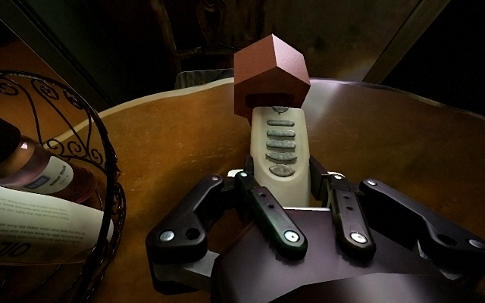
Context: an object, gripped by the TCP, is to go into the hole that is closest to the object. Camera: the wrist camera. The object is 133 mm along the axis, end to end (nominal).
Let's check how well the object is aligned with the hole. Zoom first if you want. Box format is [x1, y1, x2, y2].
[200, 50, 370, 220]
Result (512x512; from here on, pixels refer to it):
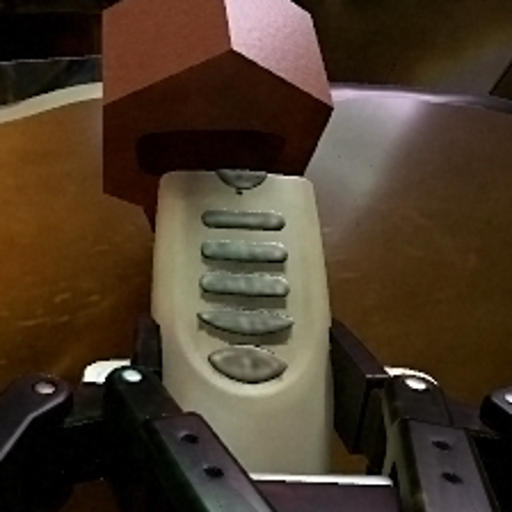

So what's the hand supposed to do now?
Swing the object's tail end 5 degrees to the right and 4 degrees toward the viewer, pivoting on its leading end. Shift the object 7 mm to the left and 4 mm away from the viewer. Then push it straight in.

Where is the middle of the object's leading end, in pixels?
(232, 188)

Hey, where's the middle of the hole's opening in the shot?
(208, 155)

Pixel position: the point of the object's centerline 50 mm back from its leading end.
(237, 333)

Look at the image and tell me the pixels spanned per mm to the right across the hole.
2.9

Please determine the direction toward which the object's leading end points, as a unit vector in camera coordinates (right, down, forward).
[0.04, -0.92, 0.39]

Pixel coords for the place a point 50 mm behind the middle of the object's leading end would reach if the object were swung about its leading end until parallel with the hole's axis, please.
(251, 327)

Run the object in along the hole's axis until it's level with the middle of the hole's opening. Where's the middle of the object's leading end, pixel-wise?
(226, 143)
